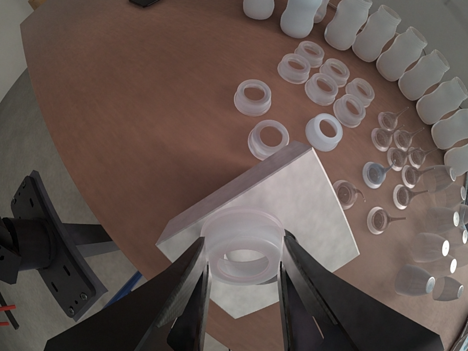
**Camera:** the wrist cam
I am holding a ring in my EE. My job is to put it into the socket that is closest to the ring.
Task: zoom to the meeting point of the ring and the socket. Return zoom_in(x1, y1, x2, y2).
zoom_in(140, 60, 390, 310)
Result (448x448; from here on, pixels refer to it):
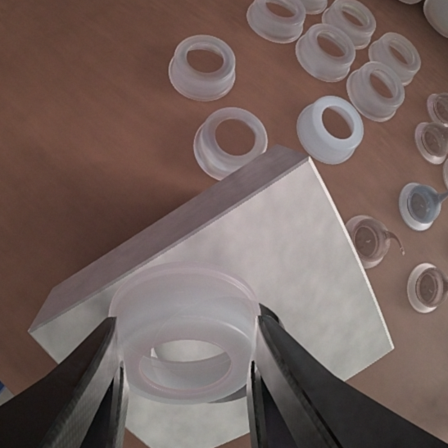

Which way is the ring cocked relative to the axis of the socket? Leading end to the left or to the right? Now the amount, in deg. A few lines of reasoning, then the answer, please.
Leading end at (184, 319)
10 mm back along its center line: (185, 345)
If it were straight, that would be at (186, 339)
The difference has a component of 2.1 px to the left
At about 3.67 px/mm, that's 2.1 / 3.67 = 0.6 mm
Its tail end leans asin(0.6 / 10) = 3° that way, so its leading end points to the right
Answer: right, 3°

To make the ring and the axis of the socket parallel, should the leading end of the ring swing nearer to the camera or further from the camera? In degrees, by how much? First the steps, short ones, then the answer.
Leading end at (184, 319)
10 mm back along its center line: (185, 345)
If it were straight, that would be at (186, 339)
The difference has a component of 6.3 px further from the camera
At about 2.89 px/mm, that's 6.3 / 2.89 = 2.2 mm
Its tail end leans asin(2.2 / 10) = 13° that way, so its leading end points nearer to the camera
Answer: further, 13°

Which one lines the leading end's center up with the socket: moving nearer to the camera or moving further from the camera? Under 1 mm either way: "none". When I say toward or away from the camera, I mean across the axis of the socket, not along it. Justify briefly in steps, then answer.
Leading end at (184, 319), socket at (220, 356)
Gap along the axis ≈ 5.8 mm
Pushed straight in, it lands at (183, 309)
Its miss has a component of 51.5 px nearer to the camera
Scale that way ≈ 2.48 px/mm
Offset = 51.5 / 2.48 = 20.8 mm
Answer: further
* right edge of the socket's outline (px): (287, 342)
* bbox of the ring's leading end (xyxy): [109, 260, 259, 364]
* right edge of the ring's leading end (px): (259, 310)
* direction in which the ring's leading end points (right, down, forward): [0.01, -0.48, 0.88]
